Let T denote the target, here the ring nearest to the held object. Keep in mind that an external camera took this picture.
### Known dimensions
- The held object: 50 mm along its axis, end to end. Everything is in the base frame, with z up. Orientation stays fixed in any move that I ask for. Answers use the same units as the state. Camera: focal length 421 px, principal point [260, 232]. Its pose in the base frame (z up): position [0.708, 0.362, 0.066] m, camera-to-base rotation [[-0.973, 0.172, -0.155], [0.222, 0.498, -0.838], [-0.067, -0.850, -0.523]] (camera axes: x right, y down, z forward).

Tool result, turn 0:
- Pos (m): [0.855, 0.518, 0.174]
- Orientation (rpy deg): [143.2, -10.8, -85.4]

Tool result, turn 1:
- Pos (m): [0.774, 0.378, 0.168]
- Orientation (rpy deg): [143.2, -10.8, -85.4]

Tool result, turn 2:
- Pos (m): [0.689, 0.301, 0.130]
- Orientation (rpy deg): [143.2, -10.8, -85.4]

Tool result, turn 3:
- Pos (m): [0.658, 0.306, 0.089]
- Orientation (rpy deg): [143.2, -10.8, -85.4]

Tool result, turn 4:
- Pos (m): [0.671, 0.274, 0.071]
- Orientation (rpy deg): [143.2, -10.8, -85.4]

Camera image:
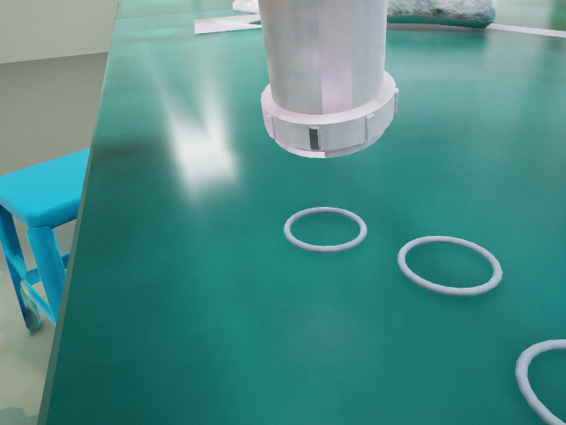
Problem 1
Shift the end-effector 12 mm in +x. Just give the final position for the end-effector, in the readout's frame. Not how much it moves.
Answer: [0.683, 0.274, 0.071]
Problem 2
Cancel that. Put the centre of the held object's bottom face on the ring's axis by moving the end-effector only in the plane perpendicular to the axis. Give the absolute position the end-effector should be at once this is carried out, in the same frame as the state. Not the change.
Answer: [0.669, 0.268, 0.071]
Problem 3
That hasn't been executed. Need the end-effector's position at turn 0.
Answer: [0.855, 0.518, 0.174]
